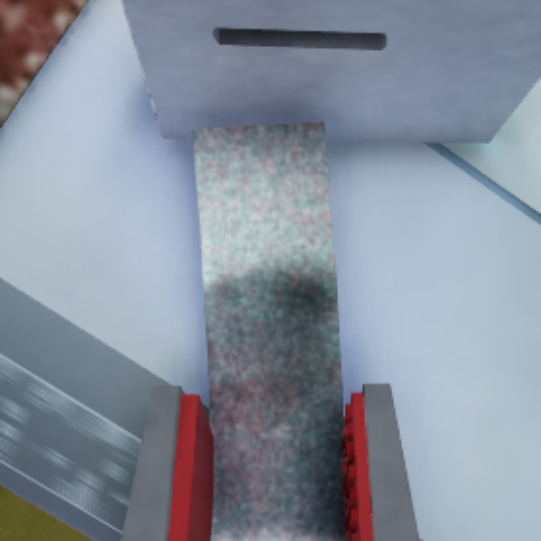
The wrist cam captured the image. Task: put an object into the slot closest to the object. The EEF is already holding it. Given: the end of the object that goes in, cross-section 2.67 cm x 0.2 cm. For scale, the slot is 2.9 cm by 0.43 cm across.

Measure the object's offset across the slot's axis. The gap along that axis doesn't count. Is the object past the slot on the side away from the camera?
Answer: Yes
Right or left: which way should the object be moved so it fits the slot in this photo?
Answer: right
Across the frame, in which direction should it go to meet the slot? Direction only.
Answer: right
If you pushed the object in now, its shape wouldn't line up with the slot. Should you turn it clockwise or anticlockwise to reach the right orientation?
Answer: Turn it clockwise.
